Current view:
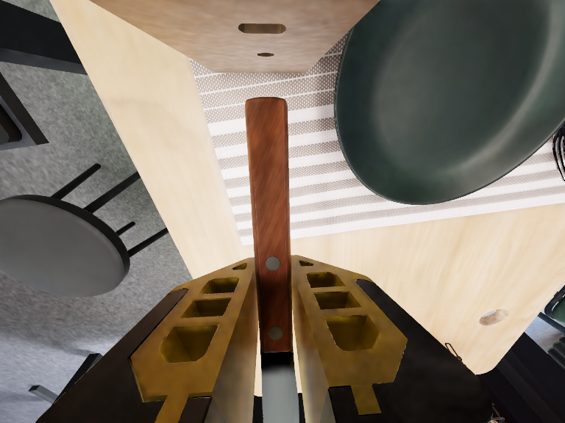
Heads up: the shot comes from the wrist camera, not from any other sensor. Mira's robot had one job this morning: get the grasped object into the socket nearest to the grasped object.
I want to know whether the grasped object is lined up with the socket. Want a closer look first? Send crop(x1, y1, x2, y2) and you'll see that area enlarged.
crop(150, 0, 440, 290)
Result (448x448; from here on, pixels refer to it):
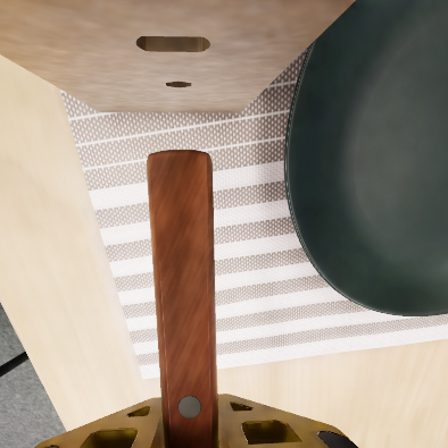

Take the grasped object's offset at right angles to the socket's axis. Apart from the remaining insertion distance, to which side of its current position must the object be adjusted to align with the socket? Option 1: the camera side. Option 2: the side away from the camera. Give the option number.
2

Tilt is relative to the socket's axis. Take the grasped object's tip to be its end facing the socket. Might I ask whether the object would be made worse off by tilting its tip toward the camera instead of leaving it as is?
No

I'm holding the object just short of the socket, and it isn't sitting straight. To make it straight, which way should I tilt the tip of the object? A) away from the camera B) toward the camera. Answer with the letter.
B
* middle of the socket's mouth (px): [173, 44]
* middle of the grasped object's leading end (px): [179, 153]
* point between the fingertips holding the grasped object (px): [191, 409]
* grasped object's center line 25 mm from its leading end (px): [183, 254]
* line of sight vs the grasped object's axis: 61.6 degrees
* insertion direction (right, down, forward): [0.00, -0.88, -0.48]
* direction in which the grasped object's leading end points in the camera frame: [-0.04, -1.00, -0.03]
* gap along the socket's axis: 23 mm
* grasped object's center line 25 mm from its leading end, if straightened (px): [182, 253]
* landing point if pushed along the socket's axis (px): [174, 30]
